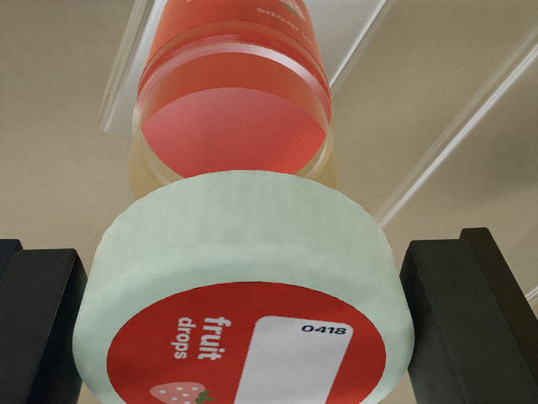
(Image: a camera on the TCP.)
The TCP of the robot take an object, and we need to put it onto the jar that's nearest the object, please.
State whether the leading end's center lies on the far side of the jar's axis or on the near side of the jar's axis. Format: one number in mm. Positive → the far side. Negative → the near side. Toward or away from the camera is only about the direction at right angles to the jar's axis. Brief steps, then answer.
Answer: Leading end at x=245, y=286, jar at x=233, y=182
Gap along the axis ≈ 28.6 mm
Pushed straight on, it lands at x=246, y=190
Its miss has a component of 8.2 px to the far side
Scale that way ≈ 3.41 px/mm
Offset = 8.2 / 3.41 = 2.4 mm
Answer: 2.4
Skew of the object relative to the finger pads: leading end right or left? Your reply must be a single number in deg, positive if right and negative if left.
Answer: 0
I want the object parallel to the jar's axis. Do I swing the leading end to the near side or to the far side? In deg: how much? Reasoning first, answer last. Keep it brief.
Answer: Leading end at x=245, y=286
10 mm back along its center line: x=246, y=331
If it were straight, that would be at x=245, y=331
The difference has a component of 0.3 px to the near side
At about 3.44 px/mm, that's 0.3 / 3.44 = 0.1 mm
Its back end leans asin(0.1 / 10) = 1° that way, so its leading end points to the far side
Answer: Near side, 1°
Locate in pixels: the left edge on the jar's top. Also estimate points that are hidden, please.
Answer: x=127, y=179
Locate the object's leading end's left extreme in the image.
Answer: x=95, y=286
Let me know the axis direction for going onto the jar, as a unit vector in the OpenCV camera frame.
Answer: [-0.03, -0.65, 0.76]
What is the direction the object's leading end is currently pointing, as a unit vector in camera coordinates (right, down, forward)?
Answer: [-0.04, -0.64, 0.76]
